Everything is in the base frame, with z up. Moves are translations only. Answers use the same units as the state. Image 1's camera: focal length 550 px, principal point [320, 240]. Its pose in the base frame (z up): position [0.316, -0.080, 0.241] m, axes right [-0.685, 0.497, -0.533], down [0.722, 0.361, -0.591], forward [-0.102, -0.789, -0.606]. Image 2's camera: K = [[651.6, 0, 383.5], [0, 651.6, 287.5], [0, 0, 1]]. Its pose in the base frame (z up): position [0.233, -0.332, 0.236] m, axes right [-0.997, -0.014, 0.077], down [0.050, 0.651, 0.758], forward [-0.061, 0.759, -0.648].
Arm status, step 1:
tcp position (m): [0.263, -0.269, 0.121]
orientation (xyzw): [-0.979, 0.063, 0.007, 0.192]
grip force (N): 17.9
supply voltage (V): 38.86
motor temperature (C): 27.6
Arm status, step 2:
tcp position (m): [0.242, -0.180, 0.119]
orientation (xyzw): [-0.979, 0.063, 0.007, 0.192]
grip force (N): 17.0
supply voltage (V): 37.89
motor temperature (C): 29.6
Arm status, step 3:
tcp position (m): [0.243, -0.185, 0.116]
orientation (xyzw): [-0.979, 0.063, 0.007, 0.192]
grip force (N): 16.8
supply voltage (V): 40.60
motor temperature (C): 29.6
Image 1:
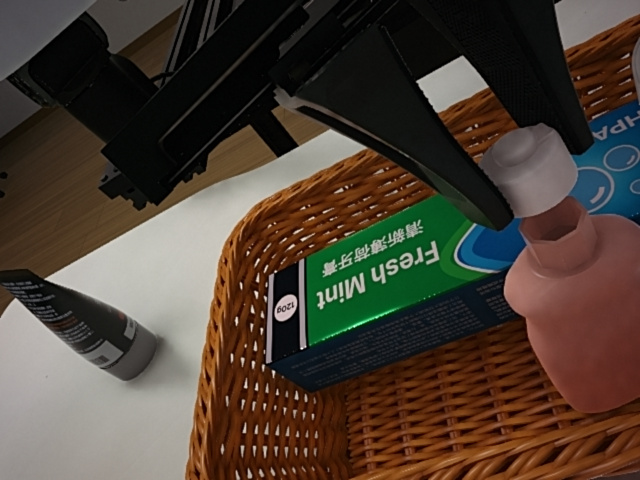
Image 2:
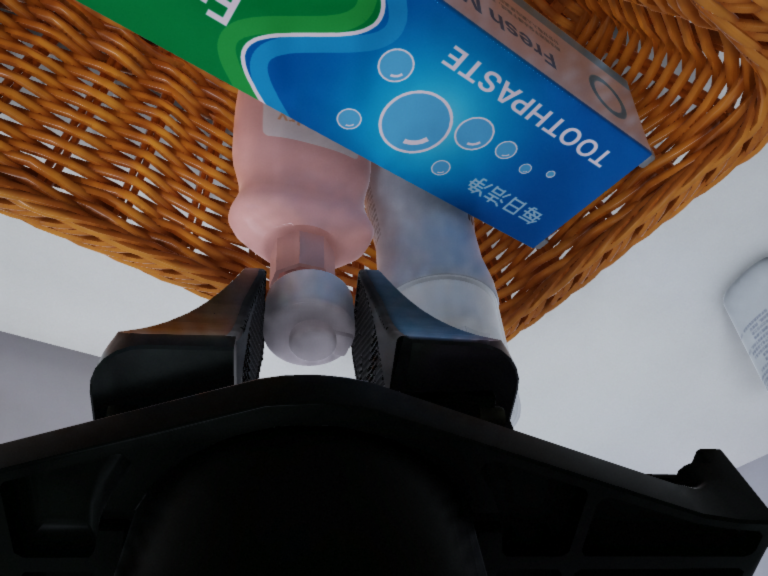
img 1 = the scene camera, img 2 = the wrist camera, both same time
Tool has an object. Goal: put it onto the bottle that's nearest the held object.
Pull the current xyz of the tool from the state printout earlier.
[0.243, -0.185, 0.116]
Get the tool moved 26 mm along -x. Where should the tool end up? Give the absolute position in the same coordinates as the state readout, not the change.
[0.217, -0.185, 0.116]
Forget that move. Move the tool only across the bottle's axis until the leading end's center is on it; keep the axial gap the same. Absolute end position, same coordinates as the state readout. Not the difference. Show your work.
Now at [0.243, -0.185, 0.116]
Move by [0.003, 0.004, 0.000]
x: 0.243 + 0.003 = 0.246
y: -0.185 + 0.004 = -0.181
z: 0.116 + 0.000 = 0.116
Answer: [0.246, -0.181, 0.116]
